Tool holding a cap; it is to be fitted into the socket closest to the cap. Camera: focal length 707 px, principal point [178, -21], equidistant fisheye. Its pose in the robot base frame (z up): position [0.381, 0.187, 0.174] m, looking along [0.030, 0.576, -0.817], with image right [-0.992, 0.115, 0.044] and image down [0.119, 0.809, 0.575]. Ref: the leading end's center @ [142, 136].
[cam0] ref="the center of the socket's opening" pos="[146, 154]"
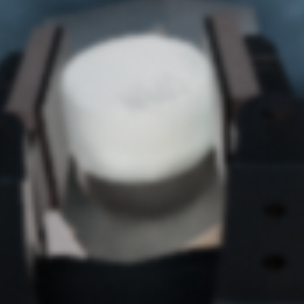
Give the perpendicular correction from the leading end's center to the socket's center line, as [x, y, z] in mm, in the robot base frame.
[0.2, 0.1, 0.3]
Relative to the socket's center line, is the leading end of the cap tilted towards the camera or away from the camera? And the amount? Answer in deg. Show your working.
If it were straight, the cap would be seen about 30° from end-on
It's seen about 54° from end-on
Its rear end leans 54 - 30 = 24° away from the camera, so its leading end points towards the camera
Answer: Towards, 24°
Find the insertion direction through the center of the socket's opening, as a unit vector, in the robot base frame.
[0.00, 0.98, -0.22]
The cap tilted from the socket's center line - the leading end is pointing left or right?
Left
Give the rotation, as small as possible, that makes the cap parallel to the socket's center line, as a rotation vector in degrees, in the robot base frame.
[-24, 1, 3]
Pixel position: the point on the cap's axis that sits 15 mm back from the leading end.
[135, 75]
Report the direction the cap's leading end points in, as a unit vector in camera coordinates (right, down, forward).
[0.07, 0.91, 0.40]
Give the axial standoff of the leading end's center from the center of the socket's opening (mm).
7.4 mm
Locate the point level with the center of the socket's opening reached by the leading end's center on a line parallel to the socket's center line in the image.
[147, 152]
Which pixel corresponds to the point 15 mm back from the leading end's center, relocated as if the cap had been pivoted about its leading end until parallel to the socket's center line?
[131, 98]
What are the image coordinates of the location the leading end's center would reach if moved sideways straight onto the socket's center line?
[141, 137]
